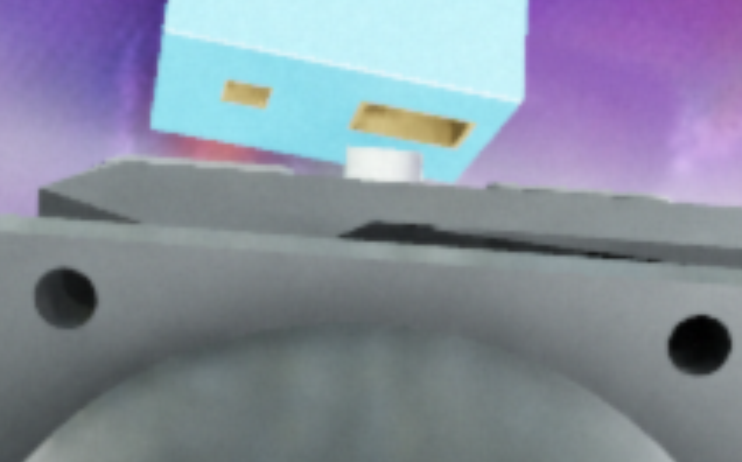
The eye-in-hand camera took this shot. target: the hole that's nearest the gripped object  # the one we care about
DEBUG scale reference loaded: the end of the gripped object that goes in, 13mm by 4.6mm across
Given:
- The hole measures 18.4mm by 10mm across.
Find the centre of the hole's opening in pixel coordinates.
(411, 126)

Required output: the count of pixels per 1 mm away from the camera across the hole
2.7

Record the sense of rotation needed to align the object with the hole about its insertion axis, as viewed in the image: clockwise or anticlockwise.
clockwise

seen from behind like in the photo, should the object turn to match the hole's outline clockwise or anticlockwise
clockwise

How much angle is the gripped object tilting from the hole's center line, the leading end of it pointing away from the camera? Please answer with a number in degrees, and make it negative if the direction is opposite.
-3.9

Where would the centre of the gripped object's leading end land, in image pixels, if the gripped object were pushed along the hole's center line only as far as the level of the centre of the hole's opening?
(387, 118)

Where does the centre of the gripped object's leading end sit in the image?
(384, 154)

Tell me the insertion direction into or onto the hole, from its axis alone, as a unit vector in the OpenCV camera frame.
[0.08, -0.94, 0.33]

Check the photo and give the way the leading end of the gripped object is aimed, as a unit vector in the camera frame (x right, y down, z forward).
[0.07, -0.96, 0.27]

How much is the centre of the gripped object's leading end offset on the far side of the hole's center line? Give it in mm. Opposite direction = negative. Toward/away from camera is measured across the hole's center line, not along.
-2.3

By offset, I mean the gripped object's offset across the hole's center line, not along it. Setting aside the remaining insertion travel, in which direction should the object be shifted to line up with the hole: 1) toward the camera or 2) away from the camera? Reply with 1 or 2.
2

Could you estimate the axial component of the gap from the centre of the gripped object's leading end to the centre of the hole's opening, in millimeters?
6.9 mm
